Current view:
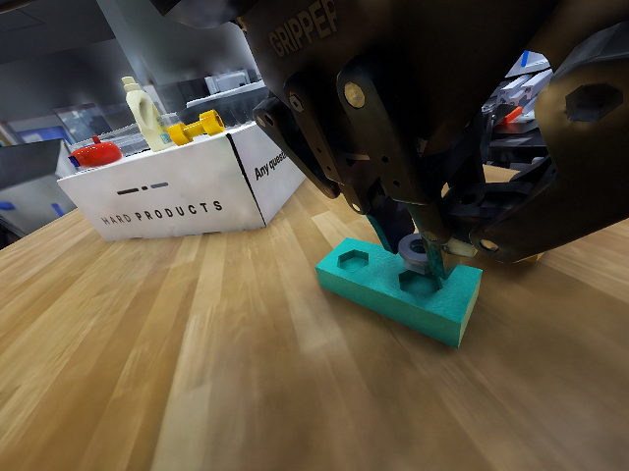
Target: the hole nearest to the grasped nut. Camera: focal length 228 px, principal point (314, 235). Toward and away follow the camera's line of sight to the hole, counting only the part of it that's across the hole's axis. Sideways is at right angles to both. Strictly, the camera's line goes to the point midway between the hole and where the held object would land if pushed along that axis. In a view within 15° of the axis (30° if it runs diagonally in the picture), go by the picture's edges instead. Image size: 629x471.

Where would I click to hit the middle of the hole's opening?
(419, 281)

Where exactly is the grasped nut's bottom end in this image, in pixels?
(420, 261)

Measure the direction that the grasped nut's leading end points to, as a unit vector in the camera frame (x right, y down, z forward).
[0.23, 0.79, 0.57]

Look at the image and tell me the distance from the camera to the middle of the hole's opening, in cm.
14.5 cm

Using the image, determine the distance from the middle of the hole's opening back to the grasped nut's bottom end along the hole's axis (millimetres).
7.8 mm

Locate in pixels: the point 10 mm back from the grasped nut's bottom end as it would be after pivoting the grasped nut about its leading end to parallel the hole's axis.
(420, 247)

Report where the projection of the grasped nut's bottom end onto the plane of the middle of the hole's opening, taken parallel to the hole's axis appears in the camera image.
(420, 271)

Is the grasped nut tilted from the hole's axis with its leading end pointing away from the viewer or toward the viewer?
away

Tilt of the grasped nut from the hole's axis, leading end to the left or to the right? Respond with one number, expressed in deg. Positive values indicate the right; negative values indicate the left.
-2

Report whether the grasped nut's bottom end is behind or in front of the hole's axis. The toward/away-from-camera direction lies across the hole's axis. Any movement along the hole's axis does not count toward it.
behind

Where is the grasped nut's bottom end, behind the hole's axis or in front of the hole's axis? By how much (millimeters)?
behind, 8.0 mm
